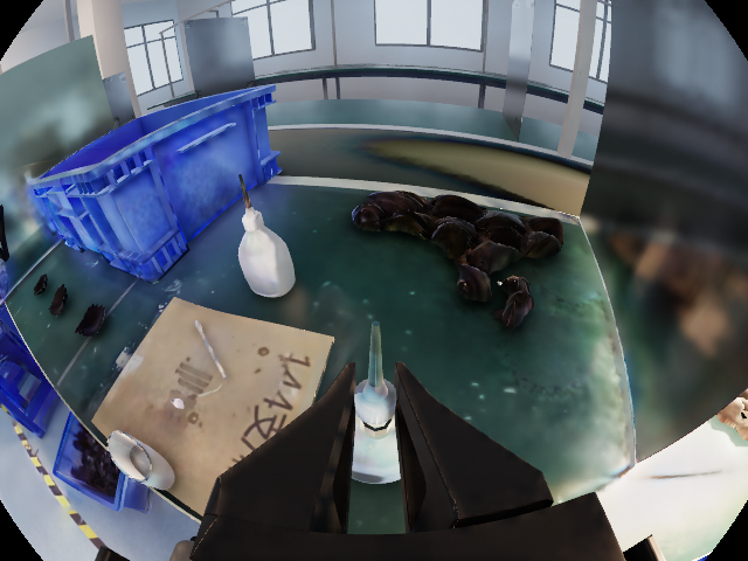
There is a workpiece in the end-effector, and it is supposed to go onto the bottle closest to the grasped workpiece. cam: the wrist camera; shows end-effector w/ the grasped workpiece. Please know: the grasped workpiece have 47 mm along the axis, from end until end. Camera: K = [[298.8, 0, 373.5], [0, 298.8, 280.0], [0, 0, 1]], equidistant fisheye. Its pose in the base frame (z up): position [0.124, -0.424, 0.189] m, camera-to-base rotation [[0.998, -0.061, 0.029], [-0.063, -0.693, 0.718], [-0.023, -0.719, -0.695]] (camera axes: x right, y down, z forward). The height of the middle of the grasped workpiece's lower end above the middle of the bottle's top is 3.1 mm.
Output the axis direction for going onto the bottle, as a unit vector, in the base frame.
[0.00, 0.00, -1.00]

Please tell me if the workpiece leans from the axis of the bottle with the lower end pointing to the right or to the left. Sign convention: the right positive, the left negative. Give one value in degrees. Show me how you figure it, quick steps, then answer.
Lower end at (375, 407)
30 mm back along its center line: (375, 360)
If it were straight, that would be at (373, 371)
The difference has a component of 2.6 px to the right
At about 3.2 px/mm, that's 2.6 / 3.2 = 0.8 mm
Its tail end leans asin(0.8 / 30) = 2° that way, so its lower end points to the left
Answer: -2

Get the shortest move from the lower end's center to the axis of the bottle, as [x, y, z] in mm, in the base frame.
[0.3, -3.2, 0.0]

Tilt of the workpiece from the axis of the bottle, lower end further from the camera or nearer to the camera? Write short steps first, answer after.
If it were straight, the workpiece would be seen about 22° from end-on
It's seen about 30° from end-on
Its tail end leans 30 - 22 = 8° further from the camera, so its lower end points nearer to the camera
Answer: nearer

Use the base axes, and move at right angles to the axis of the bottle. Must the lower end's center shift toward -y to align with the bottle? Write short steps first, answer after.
Move to the right ≈ 0.4 mm, along [1.00, -0.02, 0.00]
Move further from the camera ≈ -3.2 mm, along [0.02, 1.00, 0.00]
y: 0.4 × -0.02 + -3.2 × 1.0 = -3.2 mm
Answer: yes

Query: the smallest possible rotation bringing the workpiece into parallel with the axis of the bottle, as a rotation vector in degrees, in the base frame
[8, -2, 0]

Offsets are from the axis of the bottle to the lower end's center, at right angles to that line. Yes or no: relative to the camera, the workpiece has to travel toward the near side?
Yes

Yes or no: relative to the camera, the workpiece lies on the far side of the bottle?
Yes

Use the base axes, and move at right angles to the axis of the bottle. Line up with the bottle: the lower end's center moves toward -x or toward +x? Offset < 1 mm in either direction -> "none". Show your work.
Move to the right ≈ 0.4 mm, along [1.00, -0.02, 0.00]
Move further from the camera ≈ -3.2 mm, along [0.02, 1.00, 0.00]
x: 0.4 × 1.0 + -3.2 × 0.02 = 0.3 mm
Answer: none

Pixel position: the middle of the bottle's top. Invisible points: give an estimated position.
(376, 417)

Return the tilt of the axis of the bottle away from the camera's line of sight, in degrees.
20°

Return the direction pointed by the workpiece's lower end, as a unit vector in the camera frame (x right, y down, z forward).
[0.00, 0.81, 0.59]

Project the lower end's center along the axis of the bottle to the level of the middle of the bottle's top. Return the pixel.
(375, 409)
